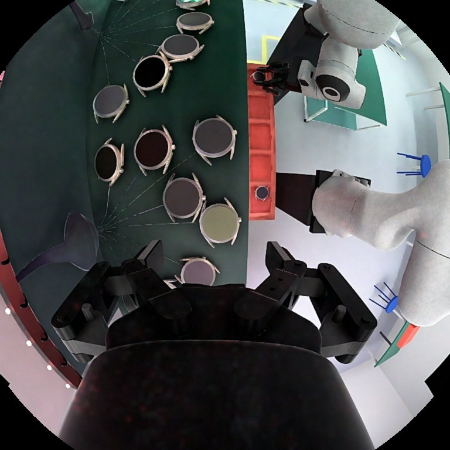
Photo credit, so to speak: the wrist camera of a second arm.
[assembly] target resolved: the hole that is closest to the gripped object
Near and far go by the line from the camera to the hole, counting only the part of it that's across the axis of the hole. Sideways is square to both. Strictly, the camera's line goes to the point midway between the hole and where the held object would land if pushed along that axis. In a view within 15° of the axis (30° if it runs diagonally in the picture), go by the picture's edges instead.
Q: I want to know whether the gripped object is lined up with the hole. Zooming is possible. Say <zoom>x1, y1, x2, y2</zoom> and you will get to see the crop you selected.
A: <zoom>220, 30, 320, 130</zoom>
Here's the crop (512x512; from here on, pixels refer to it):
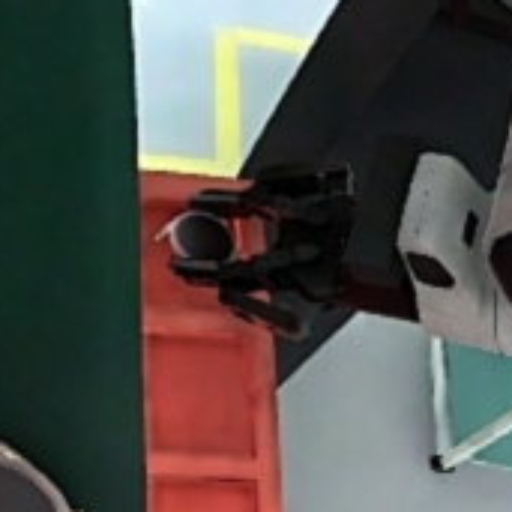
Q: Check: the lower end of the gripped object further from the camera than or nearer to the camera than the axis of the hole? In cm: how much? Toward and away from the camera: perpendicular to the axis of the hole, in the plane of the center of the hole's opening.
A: Can't tell exactly from this view: somewhere between 0.40 cm nearer and 0.70 cm further. A closer look or another angle would help.
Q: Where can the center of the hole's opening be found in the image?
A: (190, 254)
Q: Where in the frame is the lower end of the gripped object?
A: (198, 245)
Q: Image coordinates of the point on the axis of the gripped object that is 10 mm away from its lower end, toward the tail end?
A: (205, 239)
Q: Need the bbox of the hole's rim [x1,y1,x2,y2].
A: [127, 196, 253, 317]
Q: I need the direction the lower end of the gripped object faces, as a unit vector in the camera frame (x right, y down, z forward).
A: [-0.26, -0.30, 0.92]
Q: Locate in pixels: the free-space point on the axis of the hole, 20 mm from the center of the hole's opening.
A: (197, 241)
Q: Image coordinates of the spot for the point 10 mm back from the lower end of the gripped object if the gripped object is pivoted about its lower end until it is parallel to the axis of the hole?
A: (202, 239)
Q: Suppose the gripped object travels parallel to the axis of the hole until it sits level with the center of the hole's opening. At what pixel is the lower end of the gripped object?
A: (195, 250)
